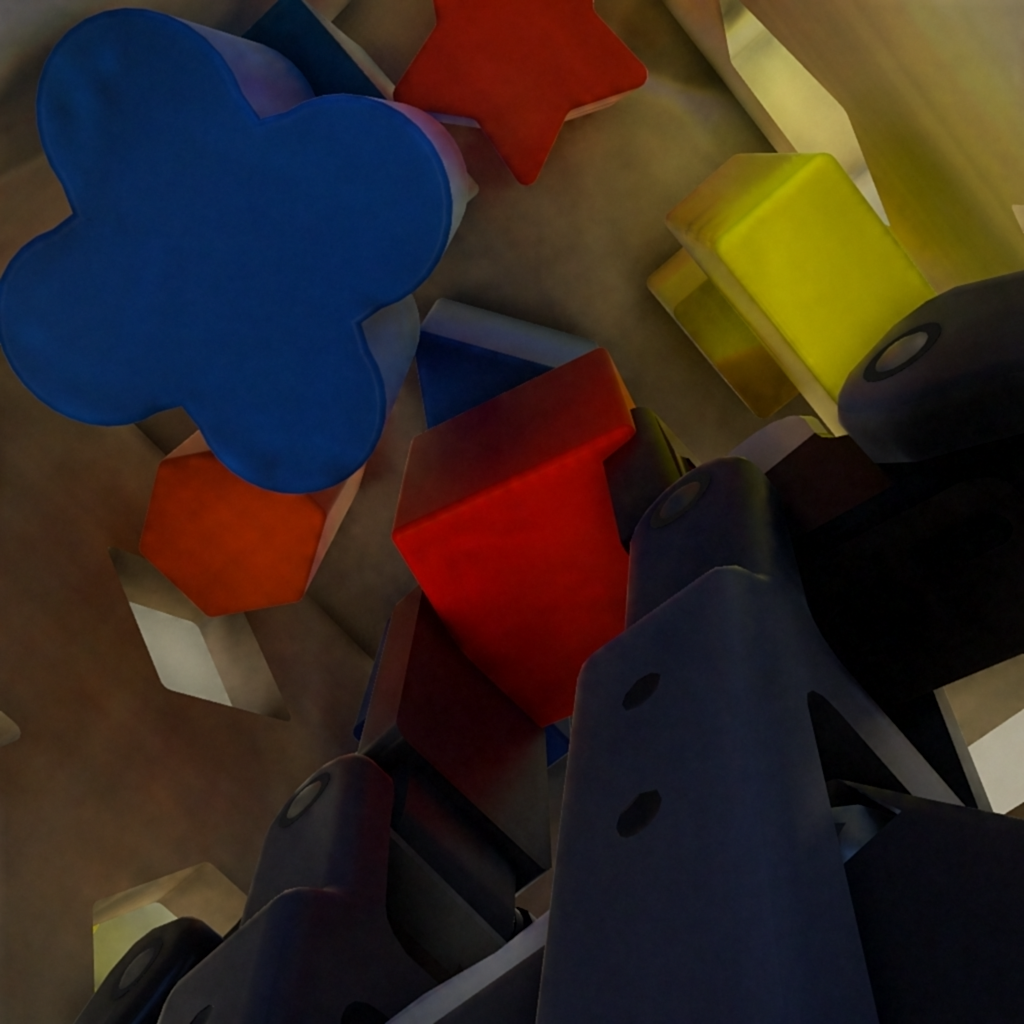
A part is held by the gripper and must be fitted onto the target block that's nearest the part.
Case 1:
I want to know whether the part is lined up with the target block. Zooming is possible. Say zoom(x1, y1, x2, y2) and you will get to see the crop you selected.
zoom(260, 250, 810, 800)
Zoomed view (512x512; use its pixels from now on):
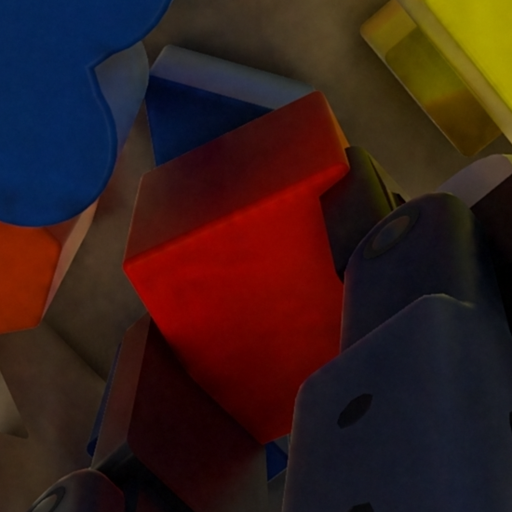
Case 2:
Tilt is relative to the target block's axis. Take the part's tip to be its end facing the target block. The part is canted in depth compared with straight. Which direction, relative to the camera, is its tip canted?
Toward the camera
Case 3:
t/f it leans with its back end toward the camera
false
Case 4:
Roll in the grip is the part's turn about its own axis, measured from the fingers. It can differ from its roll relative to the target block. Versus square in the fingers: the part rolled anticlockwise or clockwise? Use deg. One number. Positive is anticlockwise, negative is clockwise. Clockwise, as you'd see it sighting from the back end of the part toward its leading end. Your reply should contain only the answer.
-14
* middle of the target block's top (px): [251, 195]
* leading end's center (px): [274, 219]
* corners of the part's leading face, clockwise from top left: [138, 175], [319, 84], [406, 262], [233, 341]
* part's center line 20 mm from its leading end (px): [277, 268]
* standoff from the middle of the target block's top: 13.3 mm
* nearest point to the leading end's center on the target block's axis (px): [252, 219]
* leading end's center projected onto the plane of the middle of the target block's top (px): [272, 195]
